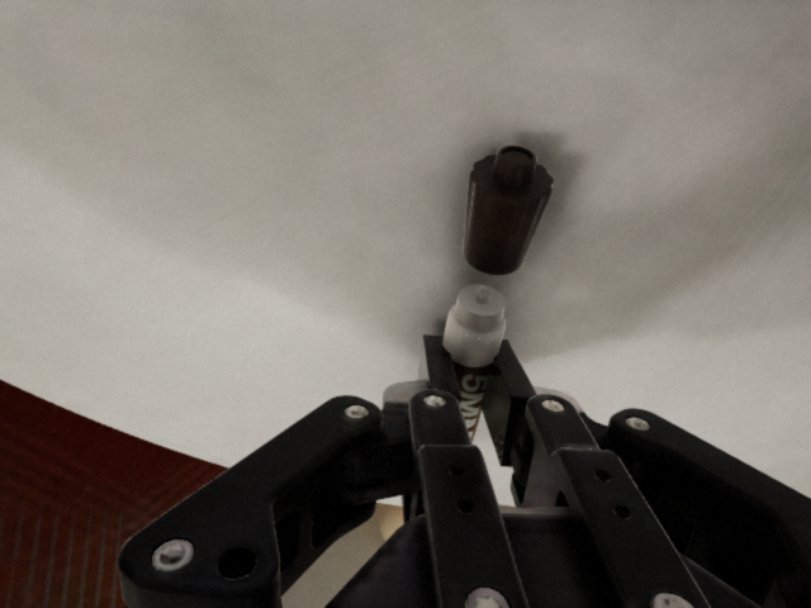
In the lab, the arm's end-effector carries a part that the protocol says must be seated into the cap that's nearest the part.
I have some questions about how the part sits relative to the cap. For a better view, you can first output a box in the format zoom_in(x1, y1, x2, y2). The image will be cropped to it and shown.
zoom_in(340, 150, 570, 380)
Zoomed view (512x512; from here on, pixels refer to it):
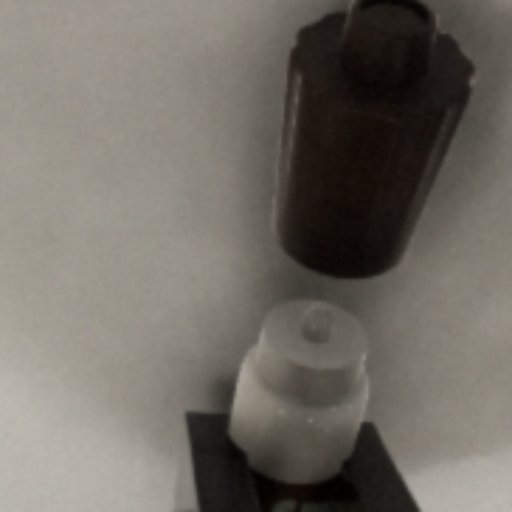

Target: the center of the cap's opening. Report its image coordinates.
(340, 232)

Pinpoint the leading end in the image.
(321, 309)

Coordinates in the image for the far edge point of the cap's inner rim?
(349, 193)

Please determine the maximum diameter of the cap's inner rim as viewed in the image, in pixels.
126 px

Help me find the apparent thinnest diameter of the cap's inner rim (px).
82 px

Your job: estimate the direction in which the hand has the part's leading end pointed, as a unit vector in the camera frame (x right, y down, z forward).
[0.09, -0.75, -0.65]

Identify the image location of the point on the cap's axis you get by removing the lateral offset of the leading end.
(321, 309)

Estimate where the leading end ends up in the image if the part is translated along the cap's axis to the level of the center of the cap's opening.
(340, 232)

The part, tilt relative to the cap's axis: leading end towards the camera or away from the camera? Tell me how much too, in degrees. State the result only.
away, 7 degrees

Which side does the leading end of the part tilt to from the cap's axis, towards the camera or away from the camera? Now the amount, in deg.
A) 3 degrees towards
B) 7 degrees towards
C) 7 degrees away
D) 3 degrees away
C
